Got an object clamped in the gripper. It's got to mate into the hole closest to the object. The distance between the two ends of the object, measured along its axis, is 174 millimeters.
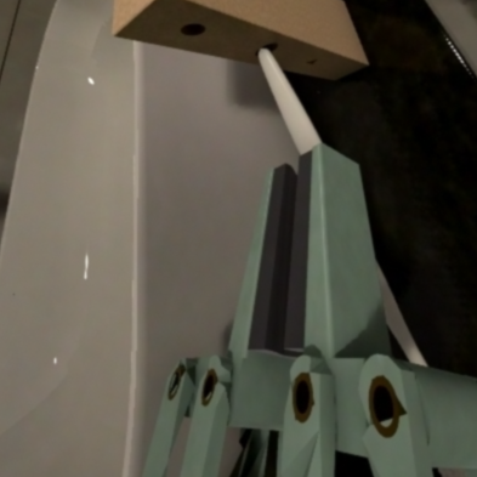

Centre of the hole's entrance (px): x=266, y=49
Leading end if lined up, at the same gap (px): x=267, y=51
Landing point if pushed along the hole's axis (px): x=261, y=47
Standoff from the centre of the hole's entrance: 0.10 cm
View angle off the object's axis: 79°

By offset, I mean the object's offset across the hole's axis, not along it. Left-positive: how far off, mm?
2.3 mm

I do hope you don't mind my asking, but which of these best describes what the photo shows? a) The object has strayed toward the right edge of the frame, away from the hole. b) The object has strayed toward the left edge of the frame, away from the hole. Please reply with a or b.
b
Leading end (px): x=261, y=49

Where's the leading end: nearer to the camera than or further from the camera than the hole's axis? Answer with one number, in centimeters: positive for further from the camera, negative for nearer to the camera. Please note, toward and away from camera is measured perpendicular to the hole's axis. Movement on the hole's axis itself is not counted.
-0.43

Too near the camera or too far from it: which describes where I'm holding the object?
Too near the camera.
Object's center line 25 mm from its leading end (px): x=285, y=98

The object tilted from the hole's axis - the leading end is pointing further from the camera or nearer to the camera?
Nearer
